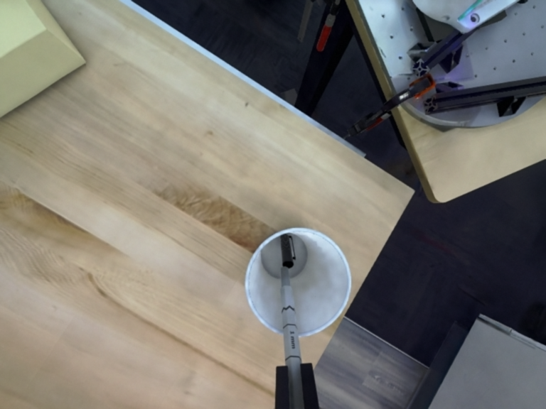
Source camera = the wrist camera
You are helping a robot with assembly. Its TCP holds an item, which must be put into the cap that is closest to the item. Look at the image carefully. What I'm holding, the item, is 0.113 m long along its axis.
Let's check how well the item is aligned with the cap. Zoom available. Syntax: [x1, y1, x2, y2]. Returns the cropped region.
[230, 230, 330, 330]
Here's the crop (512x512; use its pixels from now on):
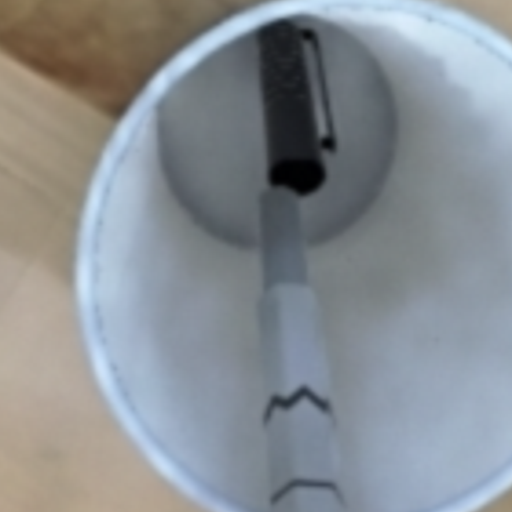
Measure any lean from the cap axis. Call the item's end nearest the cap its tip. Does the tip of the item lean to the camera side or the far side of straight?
It leans to the far side, by 7°.
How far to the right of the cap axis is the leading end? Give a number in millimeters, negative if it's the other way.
-4
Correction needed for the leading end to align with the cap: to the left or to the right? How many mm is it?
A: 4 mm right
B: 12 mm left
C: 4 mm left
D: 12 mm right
A
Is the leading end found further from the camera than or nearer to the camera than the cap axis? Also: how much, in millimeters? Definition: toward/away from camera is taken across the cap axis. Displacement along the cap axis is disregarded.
Further, 1 mm
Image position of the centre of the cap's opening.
x=296, y=177
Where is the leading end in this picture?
x=278, y=203
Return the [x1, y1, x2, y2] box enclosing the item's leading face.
[256, 186, 299, 219]
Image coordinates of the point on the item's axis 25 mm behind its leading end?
x=287, y=297
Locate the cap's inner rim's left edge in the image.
x=272, y=179
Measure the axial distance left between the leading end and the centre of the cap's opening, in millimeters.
5 mm
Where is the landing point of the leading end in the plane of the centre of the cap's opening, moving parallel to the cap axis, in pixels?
x=276, y=183
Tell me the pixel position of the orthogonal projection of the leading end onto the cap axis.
x=299, y=197
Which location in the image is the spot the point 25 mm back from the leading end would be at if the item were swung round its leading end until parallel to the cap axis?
x=288, y=308
